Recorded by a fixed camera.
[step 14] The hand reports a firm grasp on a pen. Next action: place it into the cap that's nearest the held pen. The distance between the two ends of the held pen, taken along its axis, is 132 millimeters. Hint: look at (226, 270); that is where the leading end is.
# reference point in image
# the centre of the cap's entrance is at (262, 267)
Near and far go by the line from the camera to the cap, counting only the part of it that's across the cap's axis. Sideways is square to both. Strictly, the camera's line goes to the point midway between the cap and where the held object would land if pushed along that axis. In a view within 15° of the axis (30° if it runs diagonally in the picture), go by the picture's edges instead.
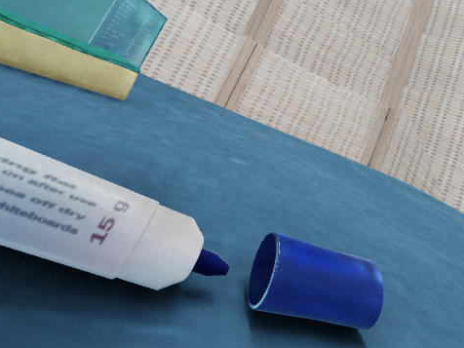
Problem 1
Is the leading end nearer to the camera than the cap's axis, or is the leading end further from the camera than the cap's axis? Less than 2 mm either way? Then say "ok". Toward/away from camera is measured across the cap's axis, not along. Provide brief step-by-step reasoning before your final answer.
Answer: Leading end at (226, 270), cap at (262, 267)
Gap along the axis ≈ 7.5 mm
Pushed straight in, it lands at (257, 277)
Its miss has a component of 1.9 px further from the camera
Scale that way ≈ 1.51 px/mm
Offset = 1.9 / 1.51 = 1.3 mm
=> ok
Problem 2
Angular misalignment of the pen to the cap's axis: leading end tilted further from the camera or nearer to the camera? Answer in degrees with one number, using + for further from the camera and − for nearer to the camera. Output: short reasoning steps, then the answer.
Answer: If it were straight, the pen would be seen about 75° from end-on
It's seen about 72° from end-on
Its tail end leans 75 - 72 = 3° nearer to the camera, so its leading end points further from the camera
=> 3
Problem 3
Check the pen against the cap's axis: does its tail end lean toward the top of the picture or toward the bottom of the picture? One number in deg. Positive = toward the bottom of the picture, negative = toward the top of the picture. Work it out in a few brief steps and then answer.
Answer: Leading end at (226, 270)
30 mm back along its center line: (86, 219)
If it were straight, that would be at (77, 235)
The difference has a component of 18.4 px toward the top of the picture
At about 6.84 px/mm, that's 18.4 / 6.84 = 2.7 mm
Its tail end leans asin(2.7 / 30) = 5° that way, so its leading end points toward the bottom of the picture
=> -5
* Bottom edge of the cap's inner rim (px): (252, 305)
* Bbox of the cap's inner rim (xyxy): [248, 233, 276, 305]
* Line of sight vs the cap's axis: 70 degrees
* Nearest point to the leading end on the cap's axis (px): (231, 259)
